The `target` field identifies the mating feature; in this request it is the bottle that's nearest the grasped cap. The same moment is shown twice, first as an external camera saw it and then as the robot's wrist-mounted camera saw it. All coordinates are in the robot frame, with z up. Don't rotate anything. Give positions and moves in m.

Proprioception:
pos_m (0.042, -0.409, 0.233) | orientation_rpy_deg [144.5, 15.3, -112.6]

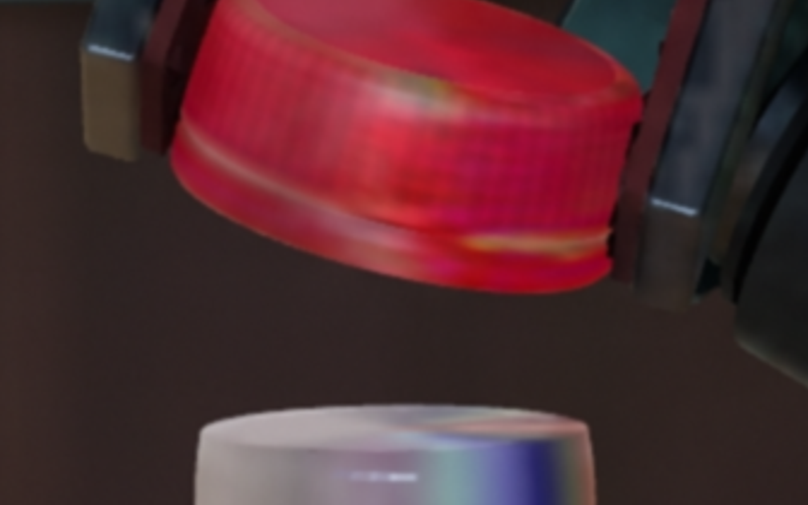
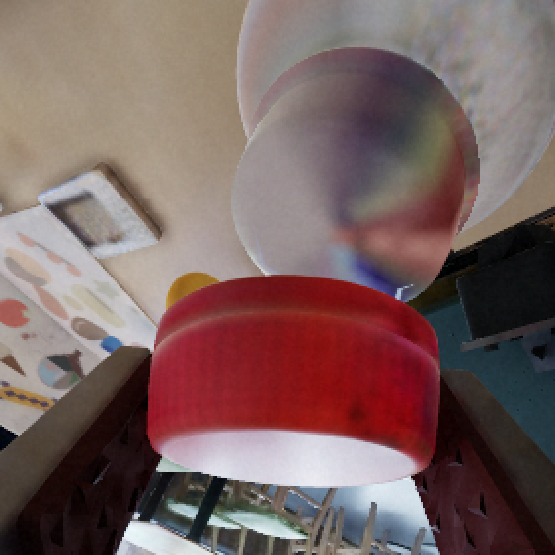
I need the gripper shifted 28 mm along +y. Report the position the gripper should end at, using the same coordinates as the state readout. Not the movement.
(0.042, -0.381, 0.233)
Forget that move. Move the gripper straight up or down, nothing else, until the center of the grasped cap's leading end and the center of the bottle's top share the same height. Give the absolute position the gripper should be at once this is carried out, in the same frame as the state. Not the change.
(0.042, -0.409, 0.213)
